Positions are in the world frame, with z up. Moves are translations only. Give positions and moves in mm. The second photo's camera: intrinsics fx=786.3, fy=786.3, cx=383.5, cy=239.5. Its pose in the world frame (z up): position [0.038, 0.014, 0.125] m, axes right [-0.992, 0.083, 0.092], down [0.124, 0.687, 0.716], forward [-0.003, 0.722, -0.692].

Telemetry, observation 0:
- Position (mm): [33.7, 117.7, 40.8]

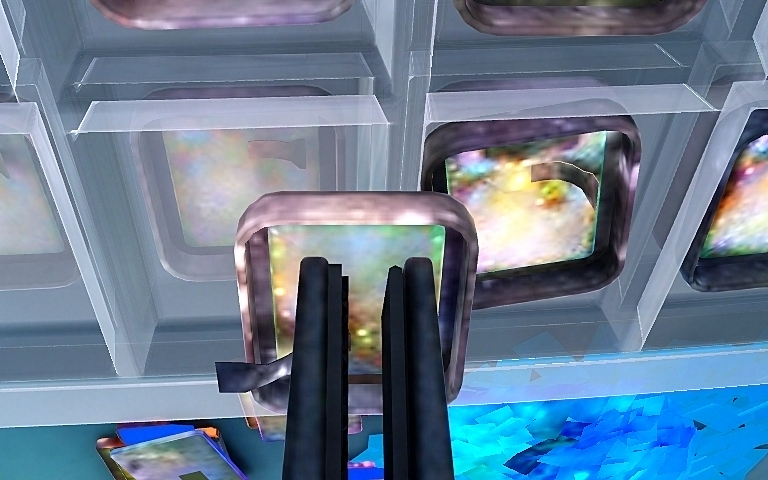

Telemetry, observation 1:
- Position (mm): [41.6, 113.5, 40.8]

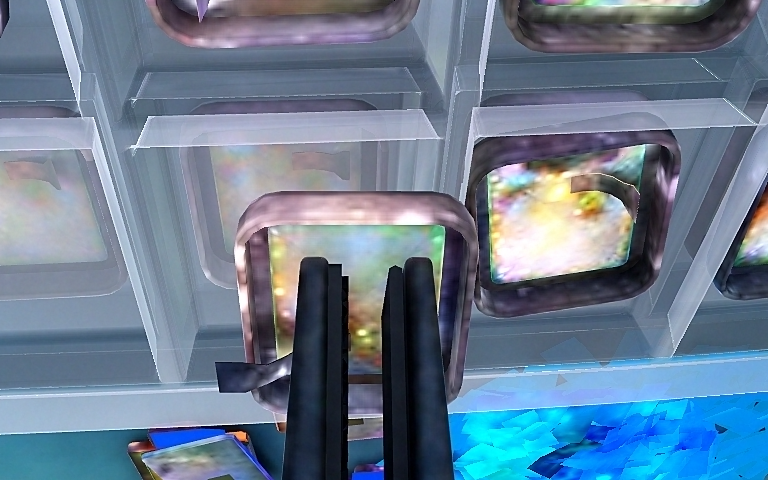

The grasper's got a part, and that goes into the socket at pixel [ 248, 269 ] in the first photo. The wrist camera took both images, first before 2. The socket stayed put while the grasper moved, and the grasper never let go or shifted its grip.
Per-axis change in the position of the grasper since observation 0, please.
[7.9, -4.2, 0.0]
